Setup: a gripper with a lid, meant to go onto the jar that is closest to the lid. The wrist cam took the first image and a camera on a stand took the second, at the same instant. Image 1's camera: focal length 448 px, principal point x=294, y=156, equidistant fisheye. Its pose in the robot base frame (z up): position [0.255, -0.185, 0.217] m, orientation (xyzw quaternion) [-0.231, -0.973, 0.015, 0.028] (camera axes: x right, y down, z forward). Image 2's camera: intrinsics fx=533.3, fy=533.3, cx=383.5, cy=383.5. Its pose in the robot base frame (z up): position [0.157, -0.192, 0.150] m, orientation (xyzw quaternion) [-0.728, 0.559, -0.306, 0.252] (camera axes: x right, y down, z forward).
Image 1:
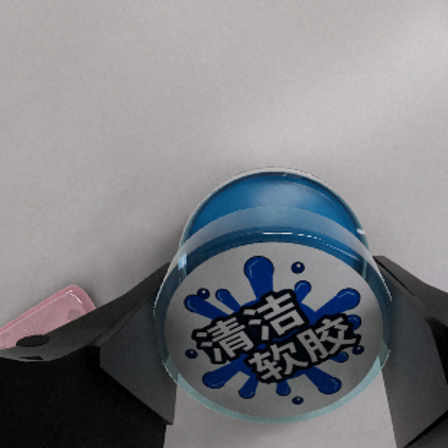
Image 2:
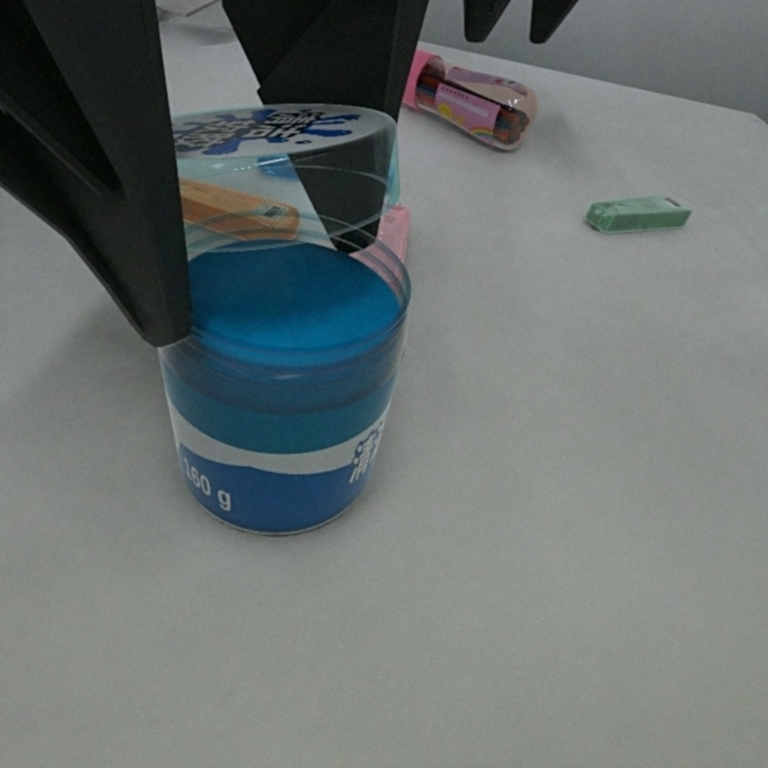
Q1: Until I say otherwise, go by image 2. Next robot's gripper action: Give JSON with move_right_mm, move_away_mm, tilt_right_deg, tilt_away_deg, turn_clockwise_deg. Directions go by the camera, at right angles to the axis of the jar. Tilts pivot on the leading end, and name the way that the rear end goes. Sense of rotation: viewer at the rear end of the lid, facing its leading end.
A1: {"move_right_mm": 6.7, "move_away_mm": -7.2, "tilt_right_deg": 10, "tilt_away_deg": -10, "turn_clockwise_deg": 0}
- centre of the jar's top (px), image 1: x=274, y=269
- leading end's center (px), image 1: x=273, y=310
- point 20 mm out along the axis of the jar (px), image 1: x=274, y=283
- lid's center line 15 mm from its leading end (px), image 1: x=274, y=340
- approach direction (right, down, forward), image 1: [-0.05, 0.04, 1.00]
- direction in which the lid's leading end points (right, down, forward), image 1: [-0.05, -0.21, 0.98]
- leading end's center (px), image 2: x=262, y=199
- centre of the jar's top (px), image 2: x=288, y=268
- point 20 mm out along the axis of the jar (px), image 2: x=292, y=191
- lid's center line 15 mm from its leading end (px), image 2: x=250, y=131
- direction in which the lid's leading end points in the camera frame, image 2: [0.04, 0.81, 0.58]
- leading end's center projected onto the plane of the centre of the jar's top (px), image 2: x=262, y=251
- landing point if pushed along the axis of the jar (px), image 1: x=273, y=298

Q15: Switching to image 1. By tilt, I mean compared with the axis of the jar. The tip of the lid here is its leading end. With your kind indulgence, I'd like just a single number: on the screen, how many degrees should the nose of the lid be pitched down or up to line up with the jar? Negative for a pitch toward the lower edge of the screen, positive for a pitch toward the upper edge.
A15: -14°

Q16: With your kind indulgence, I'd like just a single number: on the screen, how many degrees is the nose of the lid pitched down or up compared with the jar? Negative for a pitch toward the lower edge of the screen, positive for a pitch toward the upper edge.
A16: +14°
